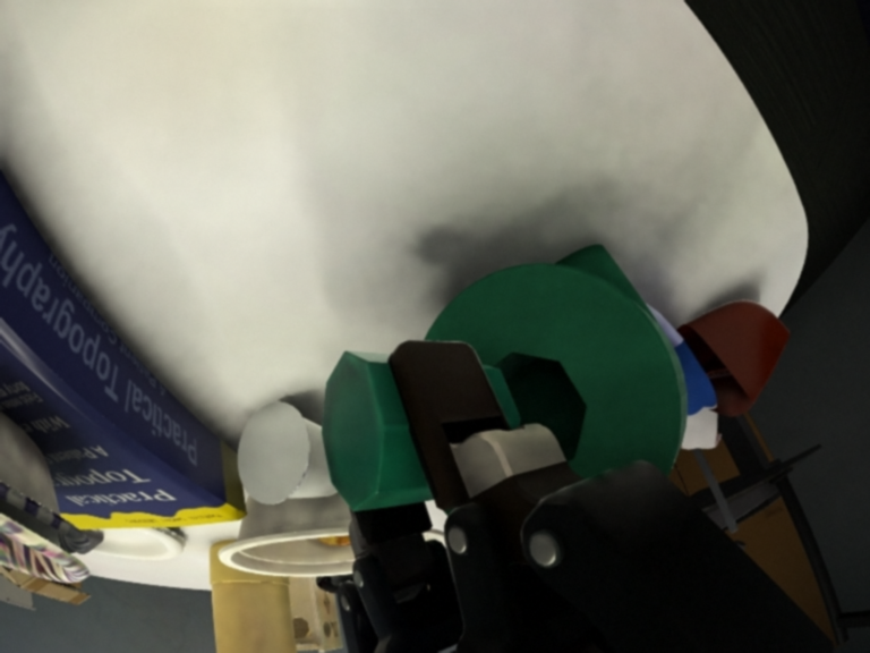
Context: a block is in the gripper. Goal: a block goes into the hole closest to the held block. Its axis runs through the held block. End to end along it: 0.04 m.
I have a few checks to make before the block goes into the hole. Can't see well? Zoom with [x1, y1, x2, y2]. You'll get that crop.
[320, 220, 740, 640]
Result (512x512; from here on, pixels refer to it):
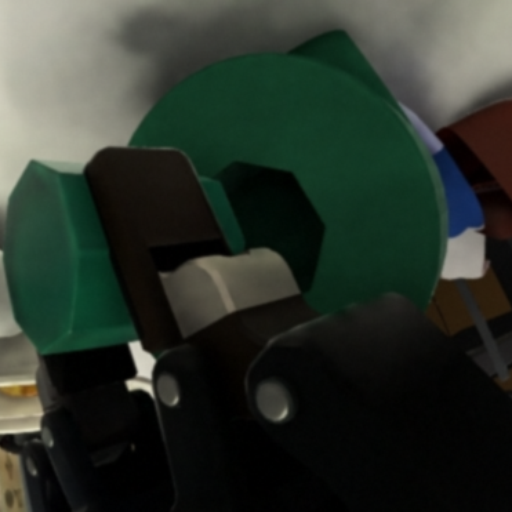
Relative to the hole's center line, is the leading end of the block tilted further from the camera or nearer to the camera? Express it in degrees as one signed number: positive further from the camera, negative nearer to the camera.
-17
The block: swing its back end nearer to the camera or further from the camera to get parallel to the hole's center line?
Nearer
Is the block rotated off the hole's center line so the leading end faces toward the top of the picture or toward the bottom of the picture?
Down
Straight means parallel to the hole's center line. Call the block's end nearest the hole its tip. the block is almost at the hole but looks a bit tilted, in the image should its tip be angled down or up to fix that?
its tip should be angled up.
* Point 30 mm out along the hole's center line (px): (182, 252)
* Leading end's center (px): (186, 249)
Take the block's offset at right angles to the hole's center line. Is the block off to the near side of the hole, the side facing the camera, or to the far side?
far
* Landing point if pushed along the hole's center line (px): (213, 244)
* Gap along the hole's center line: 13.1 mm
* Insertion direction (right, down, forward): [0.62, 0.10, 0.78]
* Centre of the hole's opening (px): (248, 239)
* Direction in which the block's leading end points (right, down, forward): [0.83, 0.10, 0.55]
